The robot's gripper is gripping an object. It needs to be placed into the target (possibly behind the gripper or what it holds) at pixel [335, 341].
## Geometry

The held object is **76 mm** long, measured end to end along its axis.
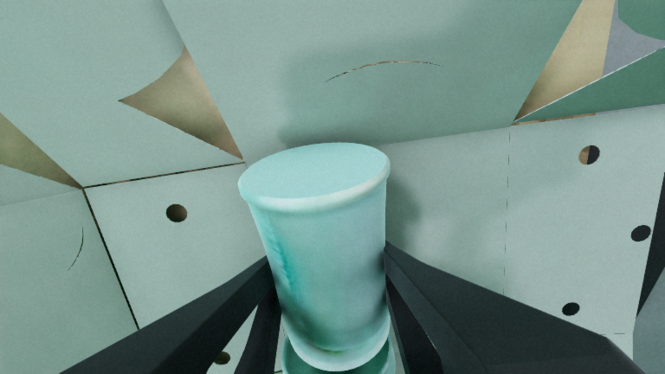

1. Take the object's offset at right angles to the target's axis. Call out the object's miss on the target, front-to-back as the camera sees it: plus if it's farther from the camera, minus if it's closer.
+3 mm
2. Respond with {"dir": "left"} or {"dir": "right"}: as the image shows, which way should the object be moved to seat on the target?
{"dir": "left"}
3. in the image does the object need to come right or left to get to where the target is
left
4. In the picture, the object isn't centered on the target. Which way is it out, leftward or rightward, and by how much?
Rightward, 3 mm
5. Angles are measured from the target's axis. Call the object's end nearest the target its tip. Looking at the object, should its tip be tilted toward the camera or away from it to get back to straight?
toward
